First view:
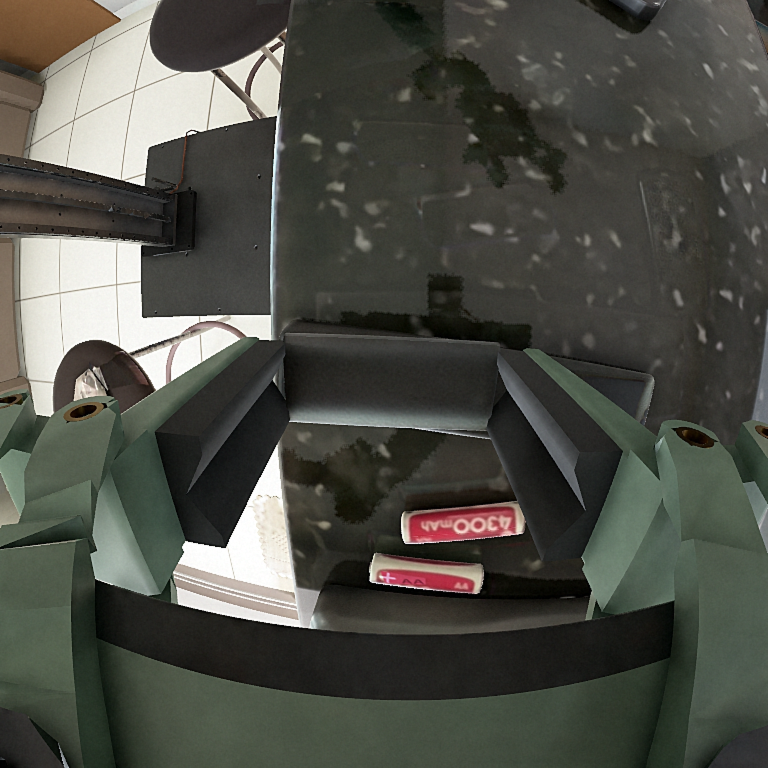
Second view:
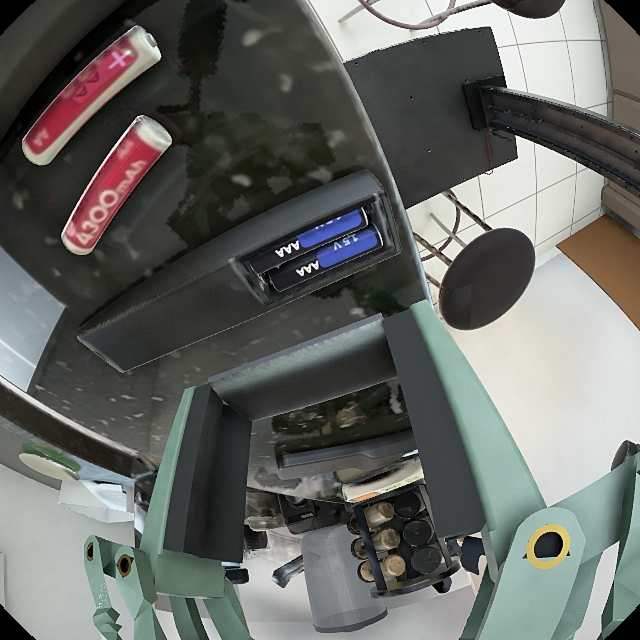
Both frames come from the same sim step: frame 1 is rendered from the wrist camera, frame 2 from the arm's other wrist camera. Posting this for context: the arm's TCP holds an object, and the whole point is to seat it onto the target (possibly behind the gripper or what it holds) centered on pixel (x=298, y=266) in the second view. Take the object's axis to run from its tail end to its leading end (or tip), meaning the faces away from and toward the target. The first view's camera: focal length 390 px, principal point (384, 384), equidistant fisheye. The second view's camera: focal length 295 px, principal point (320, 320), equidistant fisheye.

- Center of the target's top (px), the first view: (375, 383)
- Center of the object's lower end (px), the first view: (390, 382)
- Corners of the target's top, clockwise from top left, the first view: (278, 330), (488, 359), (474, 437), (274, 405)
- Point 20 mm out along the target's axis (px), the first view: (364, 398)
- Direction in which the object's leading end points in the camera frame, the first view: [0.03, -0.37, 0.93]
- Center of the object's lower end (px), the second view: (305, 375)
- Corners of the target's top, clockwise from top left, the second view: (184, 284), (388, 188), (404, 254), (227, 332)
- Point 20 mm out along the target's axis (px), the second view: (309, 303)
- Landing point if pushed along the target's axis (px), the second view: (287, 296)
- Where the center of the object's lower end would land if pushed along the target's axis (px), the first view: (403, 359)

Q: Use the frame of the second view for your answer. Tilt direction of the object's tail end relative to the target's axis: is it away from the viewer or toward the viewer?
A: Toward

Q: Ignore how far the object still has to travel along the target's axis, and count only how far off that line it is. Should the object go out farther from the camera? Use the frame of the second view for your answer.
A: No

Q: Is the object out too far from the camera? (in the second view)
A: Yes

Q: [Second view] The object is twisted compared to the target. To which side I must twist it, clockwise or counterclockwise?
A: Clockwise

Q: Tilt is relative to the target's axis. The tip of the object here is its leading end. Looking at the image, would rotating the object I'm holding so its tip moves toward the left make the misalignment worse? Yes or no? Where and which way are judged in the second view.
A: No

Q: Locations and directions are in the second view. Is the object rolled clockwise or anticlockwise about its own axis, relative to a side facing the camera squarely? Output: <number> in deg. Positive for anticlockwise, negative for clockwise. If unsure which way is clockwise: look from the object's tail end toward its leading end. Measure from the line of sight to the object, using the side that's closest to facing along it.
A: 27

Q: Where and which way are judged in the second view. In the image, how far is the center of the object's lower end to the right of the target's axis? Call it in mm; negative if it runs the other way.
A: -6.4

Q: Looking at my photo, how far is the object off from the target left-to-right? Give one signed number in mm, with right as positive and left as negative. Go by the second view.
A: -6.4 mm
